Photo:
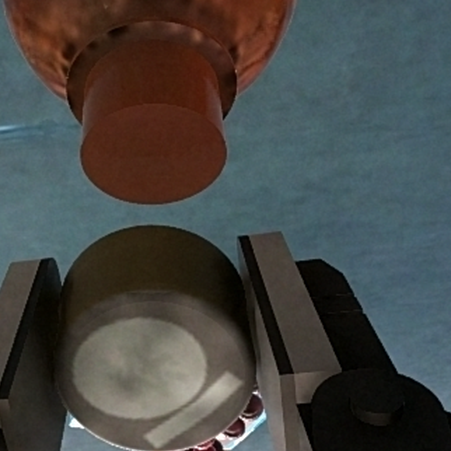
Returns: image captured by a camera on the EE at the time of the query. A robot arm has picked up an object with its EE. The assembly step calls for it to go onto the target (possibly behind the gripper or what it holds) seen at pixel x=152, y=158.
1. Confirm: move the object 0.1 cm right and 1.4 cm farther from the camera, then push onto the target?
No. That move goes the wrong way. Tilt the object's tail end 25° farther from the camera, pivoting on its leading end. Move the object 0.1 cm right and 1.4 cm closer to the camera. Then push it straight on.
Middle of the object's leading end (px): (152, 306)
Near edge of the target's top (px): (151, 103)
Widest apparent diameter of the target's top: 147 px
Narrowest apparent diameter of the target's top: 101 px
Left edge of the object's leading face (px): (60, 308)
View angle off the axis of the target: 46°
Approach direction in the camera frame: [0.04, -0.73, 0.68]
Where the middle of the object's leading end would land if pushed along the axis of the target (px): (149, 211)
